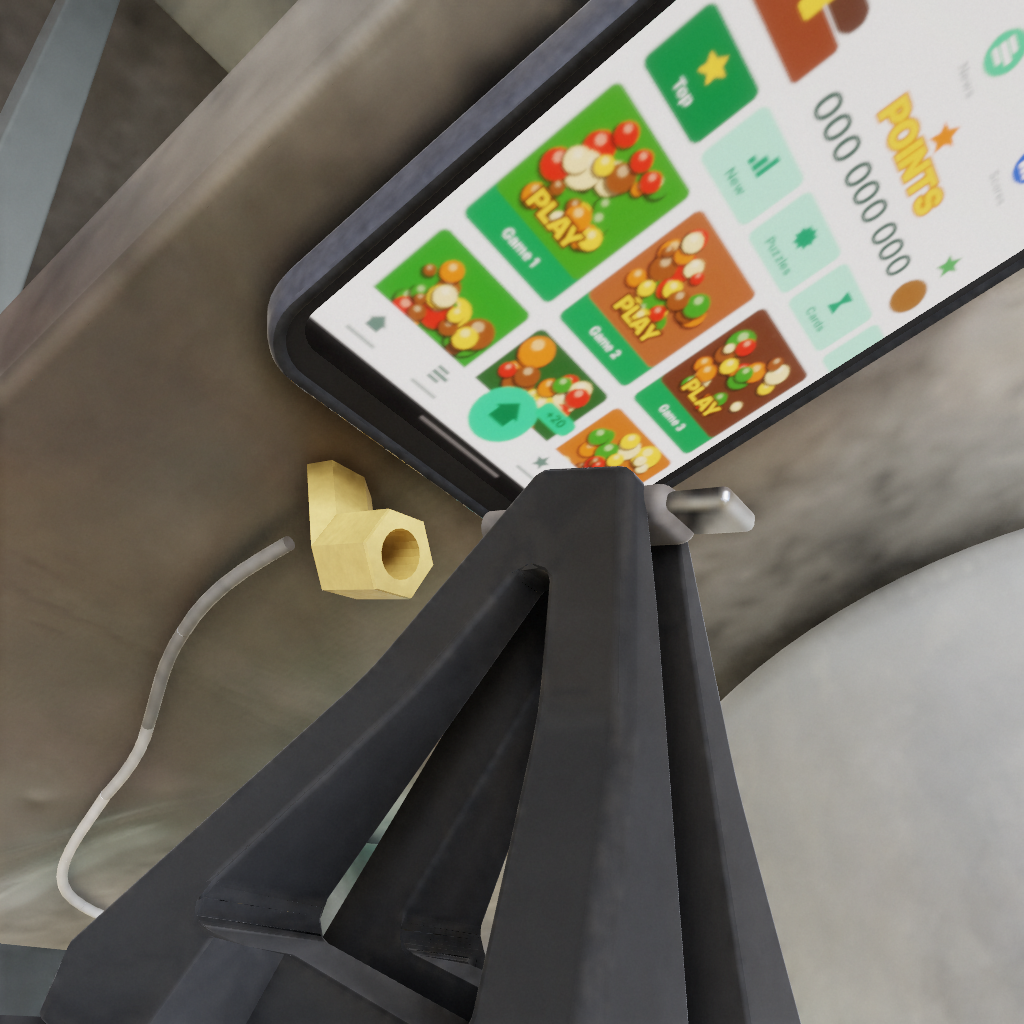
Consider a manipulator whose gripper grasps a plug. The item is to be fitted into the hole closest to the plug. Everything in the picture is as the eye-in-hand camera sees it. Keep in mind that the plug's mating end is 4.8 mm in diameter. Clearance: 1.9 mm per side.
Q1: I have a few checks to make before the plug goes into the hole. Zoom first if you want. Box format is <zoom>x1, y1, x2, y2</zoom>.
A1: <zoom>300, 400, 580, 680</zoom>
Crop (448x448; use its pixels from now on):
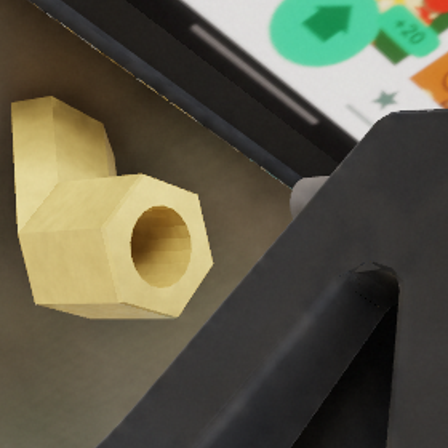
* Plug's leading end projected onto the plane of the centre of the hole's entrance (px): [112, 219]
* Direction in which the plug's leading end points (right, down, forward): [-0.77, 0.07, 0.63]
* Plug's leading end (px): [308, 205]

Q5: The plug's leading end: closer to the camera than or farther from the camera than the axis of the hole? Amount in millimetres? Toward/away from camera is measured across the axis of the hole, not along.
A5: Closer, 6 mm

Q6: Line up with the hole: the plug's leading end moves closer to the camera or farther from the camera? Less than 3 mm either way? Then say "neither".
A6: Farther

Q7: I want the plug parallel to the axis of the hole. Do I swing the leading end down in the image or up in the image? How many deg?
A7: 0°
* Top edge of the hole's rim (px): [159, 205]

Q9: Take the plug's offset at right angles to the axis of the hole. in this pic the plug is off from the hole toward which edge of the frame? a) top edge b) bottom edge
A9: a

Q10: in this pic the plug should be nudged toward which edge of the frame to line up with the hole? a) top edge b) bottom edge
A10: b
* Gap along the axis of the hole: 26 mm
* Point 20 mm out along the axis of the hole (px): [307, 239]
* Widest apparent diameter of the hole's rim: 82 px
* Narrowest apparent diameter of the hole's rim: 61 px
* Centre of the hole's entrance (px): [161, 246]
